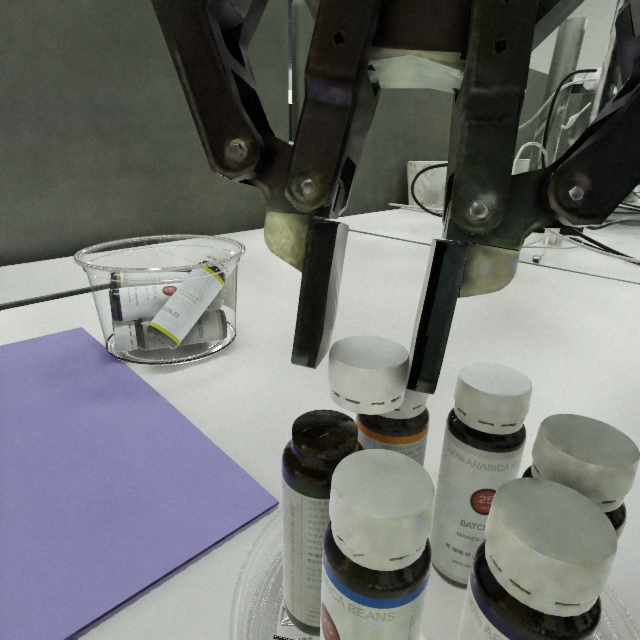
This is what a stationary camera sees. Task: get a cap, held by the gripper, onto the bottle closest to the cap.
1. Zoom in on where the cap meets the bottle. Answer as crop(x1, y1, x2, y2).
crop(250, 280, 490, 520)
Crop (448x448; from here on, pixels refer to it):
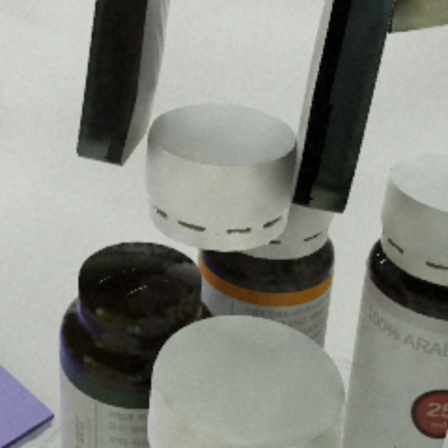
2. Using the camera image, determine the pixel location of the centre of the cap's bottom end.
(217, 213)
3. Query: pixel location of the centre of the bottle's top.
(140, 276)
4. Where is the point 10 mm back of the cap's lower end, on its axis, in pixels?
(221, 153)
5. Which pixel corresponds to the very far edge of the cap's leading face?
(216, 179)
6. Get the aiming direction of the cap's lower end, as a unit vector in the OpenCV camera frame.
[-0.02, 0.93, 0.36]
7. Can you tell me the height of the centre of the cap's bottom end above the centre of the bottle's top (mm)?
8.0
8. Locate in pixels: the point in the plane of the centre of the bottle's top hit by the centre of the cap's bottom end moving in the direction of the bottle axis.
(214, 258)
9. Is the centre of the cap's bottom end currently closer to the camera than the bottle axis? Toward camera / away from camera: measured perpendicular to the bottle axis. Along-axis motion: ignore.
no
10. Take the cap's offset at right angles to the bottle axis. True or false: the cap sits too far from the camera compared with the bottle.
True
